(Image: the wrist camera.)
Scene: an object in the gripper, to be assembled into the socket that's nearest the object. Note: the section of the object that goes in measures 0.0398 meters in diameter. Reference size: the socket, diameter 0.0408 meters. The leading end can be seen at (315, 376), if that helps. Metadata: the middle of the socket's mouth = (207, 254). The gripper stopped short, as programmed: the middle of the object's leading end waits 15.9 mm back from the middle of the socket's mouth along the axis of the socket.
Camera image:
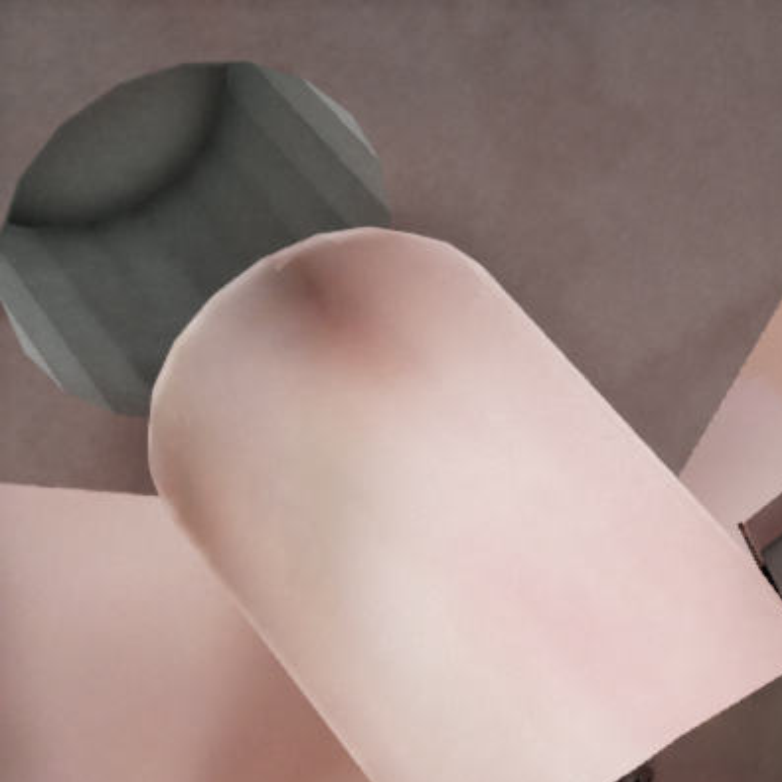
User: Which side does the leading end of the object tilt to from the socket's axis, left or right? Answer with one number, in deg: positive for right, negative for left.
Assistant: -1
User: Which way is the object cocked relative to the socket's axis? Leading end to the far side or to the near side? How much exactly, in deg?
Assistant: near side, 8 degrees
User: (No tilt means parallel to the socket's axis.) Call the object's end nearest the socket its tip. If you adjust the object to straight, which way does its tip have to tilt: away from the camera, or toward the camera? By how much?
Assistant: Away from the camera, 8 degrees
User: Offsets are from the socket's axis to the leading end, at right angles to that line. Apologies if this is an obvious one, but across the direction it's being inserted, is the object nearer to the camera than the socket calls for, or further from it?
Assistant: further
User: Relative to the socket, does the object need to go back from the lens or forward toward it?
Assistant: Forward toward the lens, 6.2 mm.
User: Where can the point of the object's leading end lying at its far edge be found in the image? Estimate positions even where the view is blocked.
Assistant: (383, 460)
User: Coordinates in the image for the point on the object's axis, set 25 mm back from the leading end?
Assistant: (456, 544)
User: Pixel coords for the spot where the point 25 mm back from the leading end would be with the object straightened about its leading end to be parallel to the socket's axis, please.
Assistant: (440, 529)
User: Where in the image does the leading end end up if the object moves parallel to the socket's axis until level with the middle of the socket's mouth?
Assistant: (245, 289)
